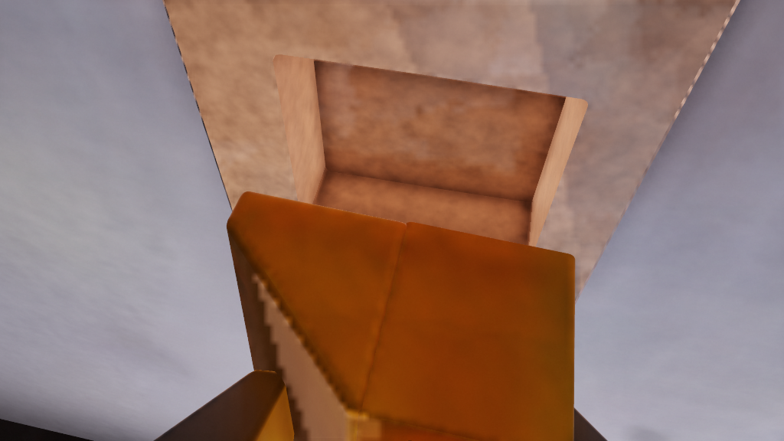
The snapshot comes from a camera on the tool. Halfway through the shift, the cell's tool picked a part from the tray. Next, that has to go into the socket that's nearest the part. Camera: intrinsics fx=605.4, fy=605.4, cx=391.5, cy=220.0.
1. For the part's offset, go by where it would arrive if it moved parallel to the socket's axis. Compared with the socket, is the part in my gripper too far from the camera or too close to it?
It's too close to the camera.

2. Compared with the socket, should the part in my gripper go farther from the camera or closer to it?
It should go farther from the camera.

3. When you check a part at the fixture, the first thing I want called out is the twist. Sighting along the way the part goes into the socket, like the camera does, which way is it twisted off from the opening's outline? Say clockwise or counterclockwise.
clockwise

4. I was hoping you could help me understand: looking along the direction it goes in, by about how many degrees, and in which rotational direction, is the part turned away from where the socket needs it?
2° clockwise

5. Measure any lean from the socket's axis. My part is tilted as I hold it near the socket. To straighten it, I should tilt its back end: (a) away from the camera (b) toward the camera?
a

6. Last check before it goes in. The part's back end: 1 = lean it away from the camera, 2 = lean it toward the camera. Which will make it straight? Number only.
1
